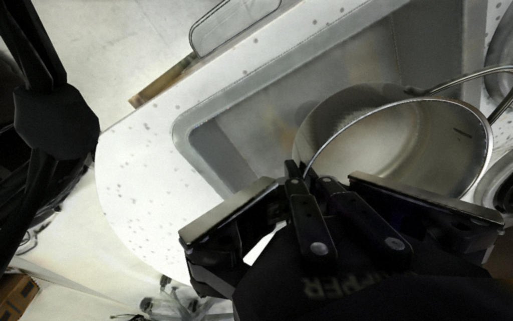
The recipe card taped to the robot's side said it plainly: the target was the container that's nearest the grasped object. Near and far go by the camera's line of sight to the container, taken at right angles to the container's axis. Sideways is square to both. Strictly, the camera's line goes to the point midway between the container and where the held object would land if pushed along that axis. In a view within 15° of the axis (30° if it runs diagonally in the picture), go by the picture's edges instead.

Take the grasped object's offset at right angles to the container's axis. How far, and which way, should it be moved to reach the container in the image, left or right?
15.7 mm left
